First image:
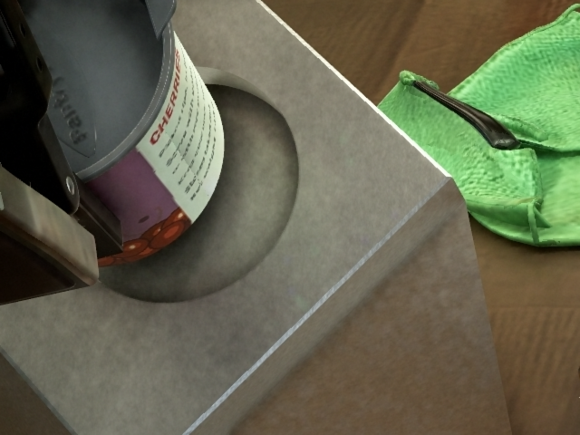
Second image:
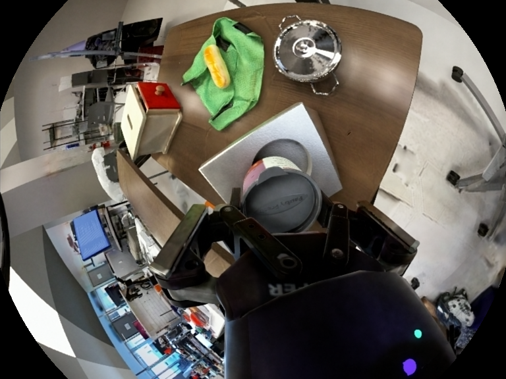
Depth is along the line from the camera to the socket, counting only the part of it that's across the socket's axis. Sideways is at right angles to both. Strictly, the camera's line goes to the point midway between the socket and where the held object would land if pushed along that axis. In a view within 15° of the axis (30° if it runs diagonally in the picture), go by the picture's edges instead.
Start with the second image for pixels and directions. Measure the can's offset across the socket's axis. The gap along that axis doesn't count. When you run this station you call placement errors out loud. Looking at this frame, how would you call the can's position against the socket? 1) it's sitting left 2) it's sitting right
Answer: 1

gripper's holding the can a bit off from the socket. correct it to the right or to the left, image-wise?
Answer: to the right

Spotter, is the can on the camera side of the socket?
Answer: No
